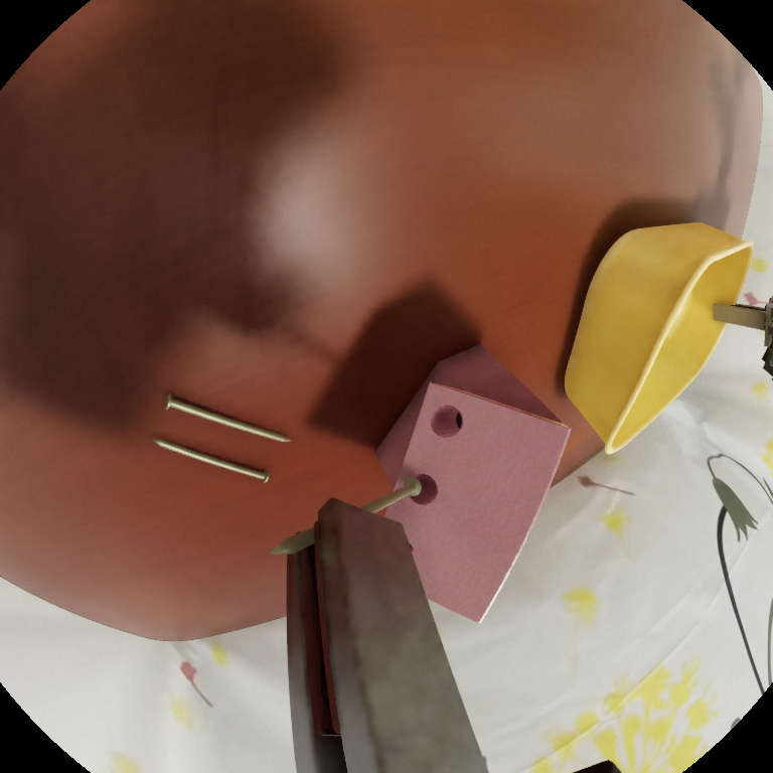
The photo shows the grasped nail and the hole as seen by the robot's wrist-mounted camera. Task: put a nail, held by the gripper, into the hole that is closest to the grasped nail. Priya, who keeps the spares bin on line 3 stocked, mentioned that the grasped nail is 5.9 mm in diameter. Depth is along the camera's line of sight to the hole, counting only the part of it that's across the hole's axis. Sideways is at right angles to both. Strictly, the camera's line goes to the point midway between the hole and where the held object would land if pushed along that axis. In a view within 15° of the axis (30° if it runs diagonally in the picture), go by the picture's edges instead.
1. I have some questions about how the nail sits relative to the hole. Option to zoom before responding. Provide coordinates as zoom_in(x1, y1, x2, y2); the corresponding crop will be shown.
zoom_in(350, 440, 460, 550)
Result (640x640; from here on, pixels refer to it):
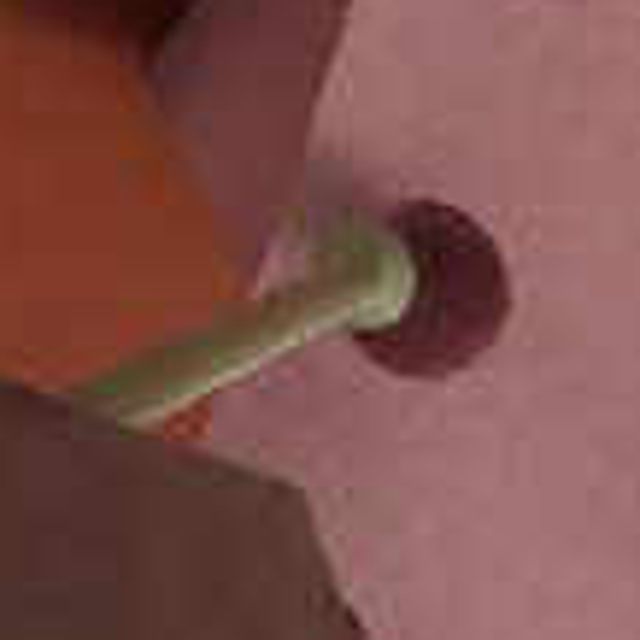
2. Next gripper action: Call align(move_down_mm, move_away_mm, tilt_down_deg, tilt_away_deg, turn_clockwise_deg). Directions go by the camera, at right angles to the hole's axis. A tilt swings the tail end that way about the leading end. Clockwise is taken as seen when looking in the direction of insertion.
align(2.2, -2.0, -1, -1, 0)
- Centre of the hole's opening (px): (420, 289)
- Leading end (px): (365, 272)
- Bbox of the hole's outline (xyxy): [334, 198, 508, 378]
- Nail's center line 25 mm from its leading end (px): (133, 391)
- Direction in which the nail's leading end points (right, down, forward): [0.46, 0.06, 0.88]
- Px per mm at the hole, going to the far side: 17.0
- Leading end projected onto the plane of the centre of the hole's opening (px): (371, 269)
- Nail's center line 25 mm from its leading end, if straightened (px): (134, 380)
